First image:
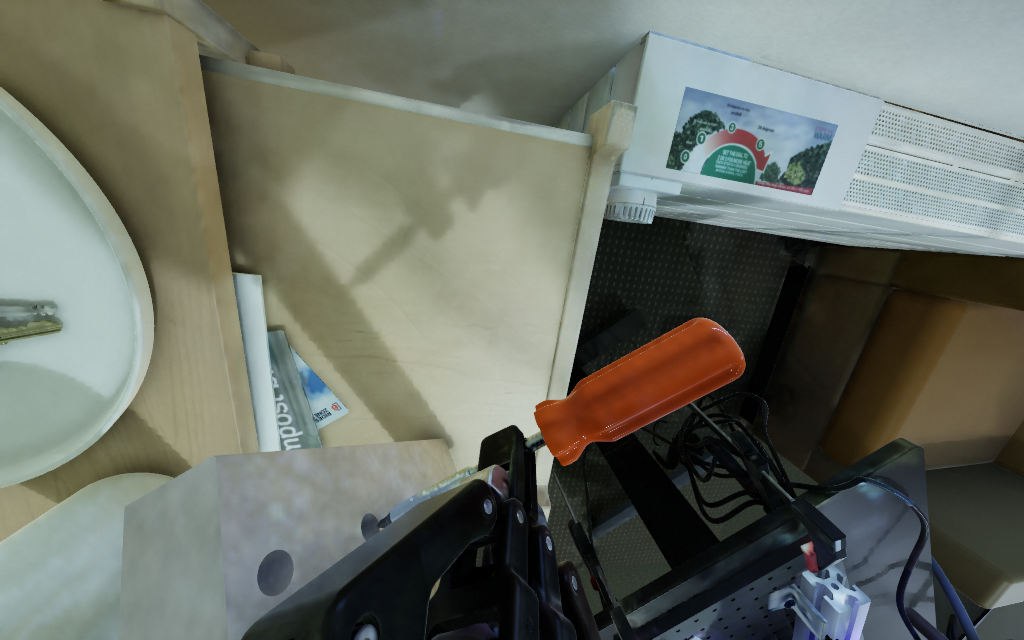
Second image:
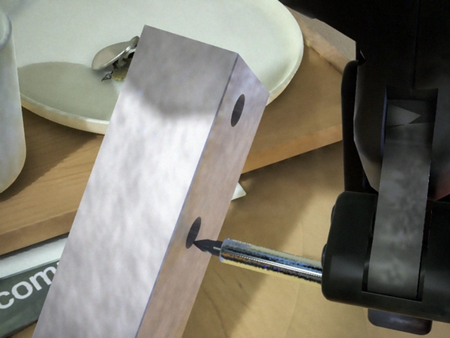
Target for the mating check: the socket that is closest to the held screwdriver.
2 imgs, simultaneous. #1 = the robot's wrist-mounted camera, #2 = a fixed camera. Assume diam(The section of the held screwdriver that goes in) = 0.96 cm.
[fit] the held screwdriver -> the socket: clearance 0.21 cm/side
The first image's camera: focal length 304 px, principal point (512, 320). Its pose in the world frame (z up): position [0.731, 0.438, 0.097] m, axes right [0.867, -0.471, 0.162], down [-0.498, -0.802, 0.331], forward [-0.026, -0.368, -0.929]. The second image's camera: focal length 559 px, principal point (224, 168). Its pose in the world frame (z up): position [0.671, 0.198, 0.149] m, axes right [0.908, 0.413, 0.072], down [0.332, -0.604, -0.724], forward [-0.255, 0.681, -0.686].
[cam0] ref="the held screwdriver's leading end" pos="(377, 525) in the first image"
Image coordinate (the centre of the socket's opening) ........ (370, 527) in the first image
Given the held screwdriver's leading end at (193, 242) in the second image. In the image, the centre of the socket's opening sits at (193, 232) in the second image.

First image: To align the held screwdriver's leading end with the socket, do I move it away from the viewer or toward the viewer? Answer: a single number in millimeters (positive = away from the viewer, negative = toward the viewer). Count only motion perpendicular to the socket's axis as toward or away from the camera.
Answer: -3.4
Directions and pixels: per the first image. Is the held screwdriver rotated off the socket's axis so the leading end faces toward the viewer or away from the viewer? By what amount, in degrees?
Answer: 8° away
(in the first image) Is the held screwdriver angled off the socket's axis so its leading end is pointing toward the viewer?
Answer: no
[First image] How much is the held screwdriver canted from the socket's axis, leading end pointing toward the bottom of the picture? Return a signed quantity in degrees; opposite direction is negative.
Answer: -1
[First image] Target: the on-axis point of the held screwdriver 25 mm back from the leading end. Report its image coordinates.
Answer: (415, 505)
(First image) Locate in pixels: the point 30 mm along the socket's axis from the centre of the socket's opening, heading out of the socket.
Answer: (421, 499)
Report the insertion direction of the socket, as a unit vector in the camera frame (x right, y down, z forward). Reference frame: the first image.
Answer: [-0.87, 0.50, 0.03]
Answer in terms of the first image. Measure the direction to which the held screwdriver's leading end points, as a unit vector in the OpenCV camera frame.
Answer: [-0.84, 0.52, 0.16]
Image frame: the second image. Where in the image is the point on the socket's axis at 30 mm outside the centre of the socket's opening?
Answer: (263, 260)
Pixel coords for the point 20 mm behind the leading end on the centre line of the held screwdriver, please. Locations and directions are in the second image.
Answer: (241, 254)
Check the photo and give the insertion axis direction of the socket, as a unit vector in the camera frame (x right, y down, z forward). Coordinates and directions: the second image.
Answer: [-0.91, -0.33, 0.26]
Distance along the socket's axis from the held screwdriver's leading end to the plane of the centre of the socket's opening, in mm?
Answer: 1.4 mm
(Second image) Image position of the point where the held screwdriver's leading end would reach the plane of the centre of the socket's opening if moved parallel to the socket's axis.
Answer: (190, 240)
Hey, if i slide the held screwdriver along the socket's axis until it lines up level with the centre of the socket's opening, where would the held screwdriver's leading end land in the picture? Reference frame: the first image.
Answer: (375, 527)
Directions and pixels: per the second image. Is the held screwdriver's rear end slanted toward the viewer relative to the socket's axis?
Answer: yes
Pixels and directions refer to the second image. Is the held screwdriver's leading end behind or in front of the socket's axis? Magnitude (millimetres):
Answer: 0.2 mm in front
